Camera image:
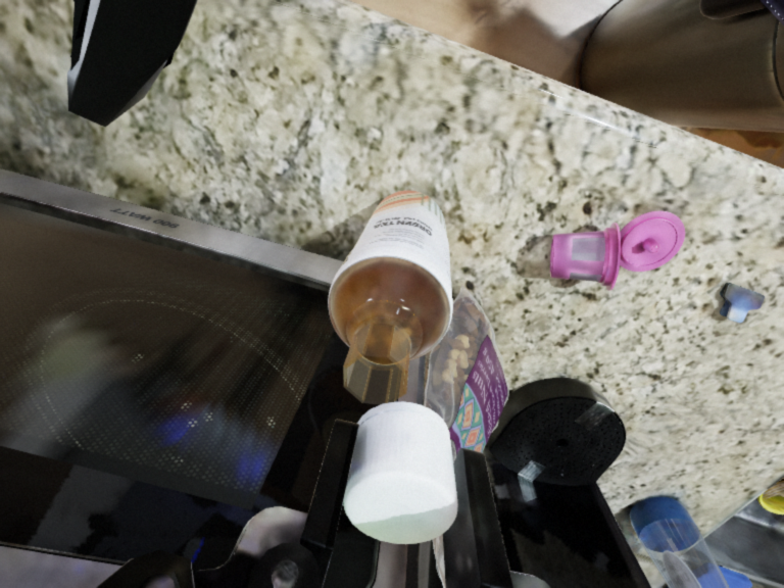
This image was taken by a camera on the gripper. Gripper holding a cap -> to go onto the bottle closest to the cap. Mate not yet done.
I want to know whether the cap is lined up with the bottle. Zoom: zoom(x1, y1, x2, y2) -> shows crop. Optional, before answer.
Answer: zoom(250, 308, 530, 588)
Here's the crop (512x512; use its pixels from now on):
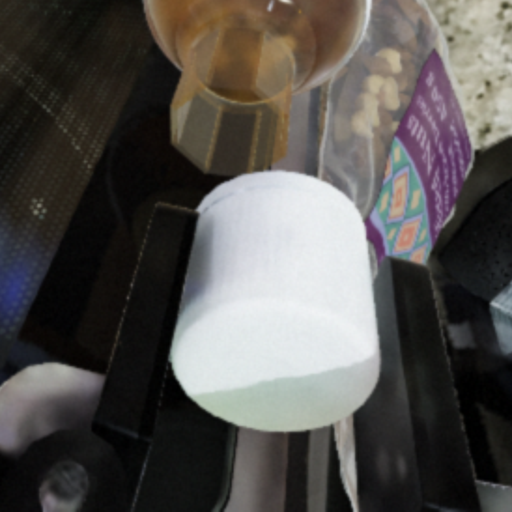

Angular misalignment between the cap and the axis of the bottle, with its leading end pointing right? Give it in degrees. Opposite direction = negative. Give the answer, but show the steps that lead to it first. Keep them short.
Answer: Leading end at [277, 235]
20 mm back along its center line: [268, 344]
If it were straight, that would be at [267, 343]
The difference has a component of 1.0 px right
At about 6.79 px/mm, that's 1.0 / 6.79 = 0.1 mm
Its back end leans asin(0.1 / 20) = 0° that way
So: 0

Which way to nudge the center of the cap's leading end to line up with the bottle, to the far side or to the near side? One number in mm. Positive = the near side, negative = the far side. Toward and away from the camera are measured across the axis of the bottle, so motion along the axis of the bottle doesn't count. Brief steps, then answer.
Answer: Leading end at [277, 235], bottle at [229, 131]
Gap along the axis ≈ 22.6 mm
Pushed straight on, it lands at [285, 148]
Its miss has a component of 7.7 px to the far side
Scale that way ≈ 3.82 px/mm
Offset = 7.7 / 3.82 = 2.0 mm
So: 2.0

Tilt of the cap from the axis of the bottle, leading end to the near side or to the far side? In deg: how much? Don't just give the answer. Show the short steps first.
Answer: If it were straight, the cap would be seen about 48° from end-on
It's seen about 49° from end-on
Its back end leans 49 - 48 = 1° to the far side, so its leading end points to the near side
So: Near side, 1°
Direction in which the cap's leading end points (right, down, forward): [0.09, -0.46, 0.89]
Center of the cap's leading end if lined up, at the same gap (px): [211, 216]
